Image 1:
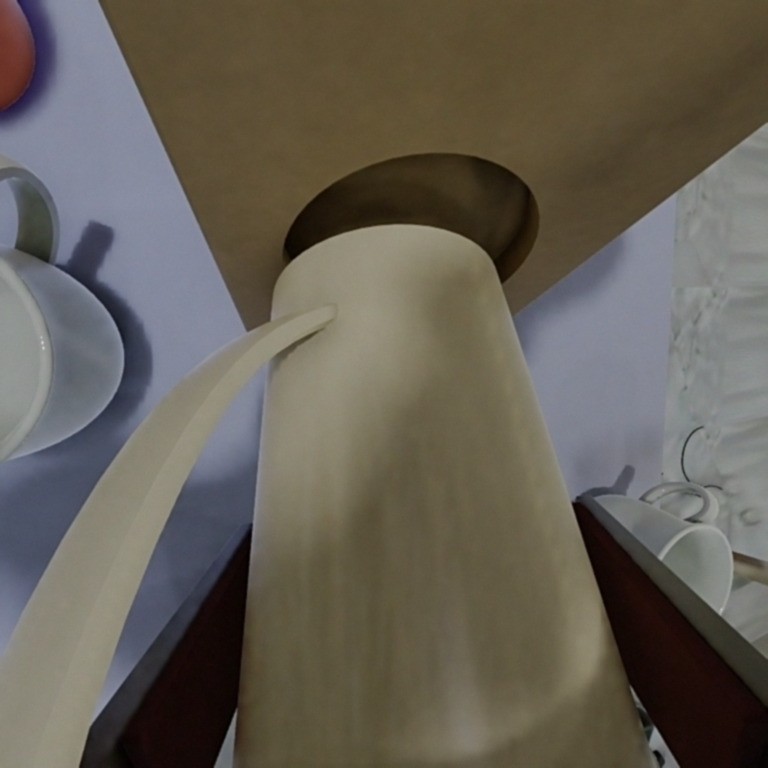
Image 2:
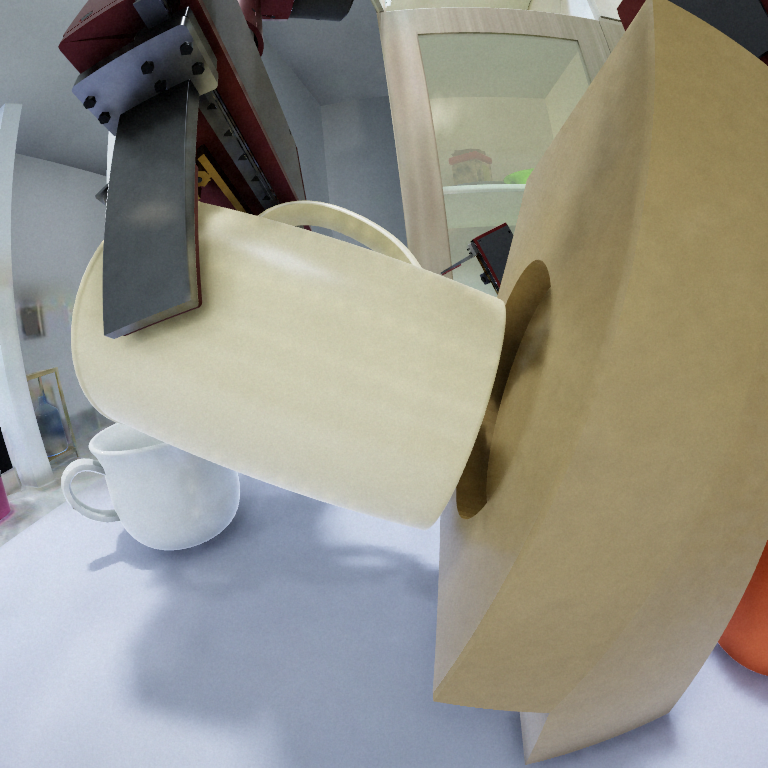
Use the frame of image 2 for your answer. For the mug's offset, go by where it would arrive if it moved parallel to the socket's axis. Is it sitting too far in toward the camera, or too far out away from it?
Too far out away from it
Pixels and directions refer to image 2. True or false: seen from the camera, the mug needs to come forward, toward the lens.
True
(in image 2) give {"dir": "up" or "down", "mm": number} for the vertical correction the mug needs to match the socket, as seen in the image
{"dir": "up", "mm": 10}
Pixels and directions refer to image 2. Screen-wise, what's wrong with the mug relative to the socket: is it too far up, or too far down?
It's too far down on the screen.
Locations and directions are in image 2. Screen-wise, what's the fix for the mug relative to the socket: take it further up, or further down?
Take it further up on the screen.
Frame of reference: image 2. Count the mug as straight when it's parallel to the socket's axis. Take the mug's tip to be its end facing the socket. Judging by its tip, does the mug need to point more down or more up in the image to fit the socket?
up
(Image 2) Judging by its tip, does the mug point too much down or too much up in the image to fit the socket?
down
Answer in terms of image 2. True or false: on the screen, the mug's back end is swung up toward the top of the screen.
True
